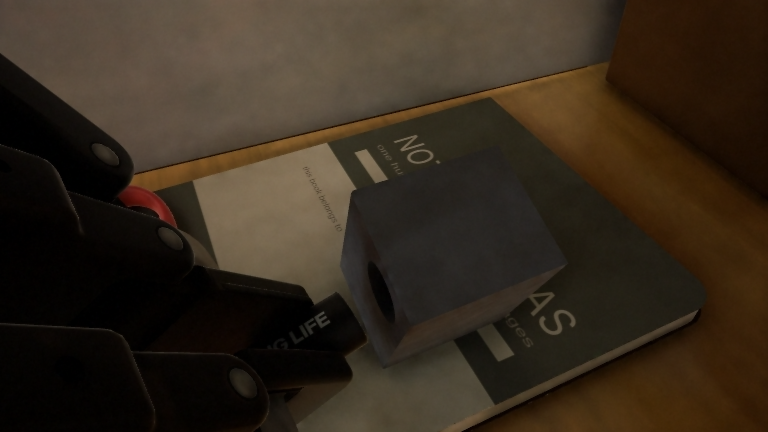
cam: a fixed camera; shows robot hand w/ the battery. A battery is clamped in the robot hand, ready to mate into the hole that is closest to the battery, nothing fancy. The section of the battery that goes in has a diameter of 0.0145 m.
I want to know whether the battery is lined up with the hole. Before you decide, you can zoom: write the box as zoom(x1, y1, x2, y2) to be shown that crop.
zoom(260, 240, 400, 380)
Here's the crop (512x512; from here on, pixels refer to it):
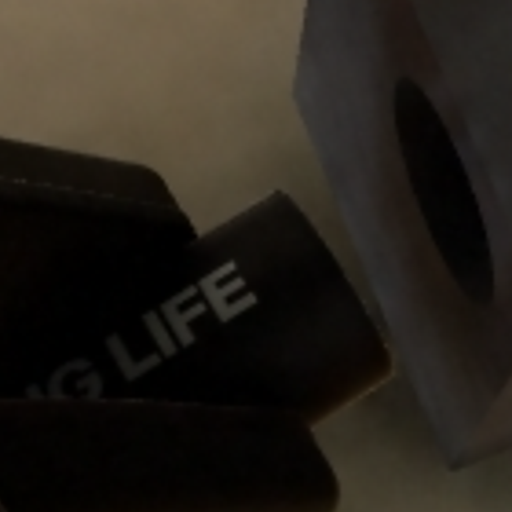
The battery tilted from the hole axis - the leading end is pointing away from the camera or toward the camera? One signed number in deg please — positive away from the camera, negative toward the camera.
-6
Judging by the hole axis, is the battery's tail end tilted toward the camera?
No
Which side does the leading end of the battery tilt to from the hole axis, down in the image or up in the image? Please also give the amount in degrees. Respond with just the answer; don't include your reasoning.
Up, 12 degrees
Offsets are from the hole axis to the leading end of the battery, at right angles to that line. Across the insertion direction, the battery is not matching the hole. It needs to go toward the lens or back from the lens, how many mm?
Toward the lens, 6 mm.
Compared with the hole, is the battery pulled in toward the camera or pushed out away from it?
Pushed out
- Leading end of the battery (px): [340, 277]
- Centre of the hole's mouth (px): [441, 191]
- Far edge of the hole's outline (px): [417, 202]
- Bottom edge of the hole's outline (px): [485, 308]
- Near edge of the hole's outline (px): [469, 179]
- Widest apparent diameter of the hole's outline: 245 px
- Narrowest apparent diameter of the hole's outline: 56 px
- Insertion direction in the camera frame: [0.91, -0.30, 0.28]
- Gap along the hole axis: 7 mm
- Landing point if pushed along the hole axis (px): [438, 239]
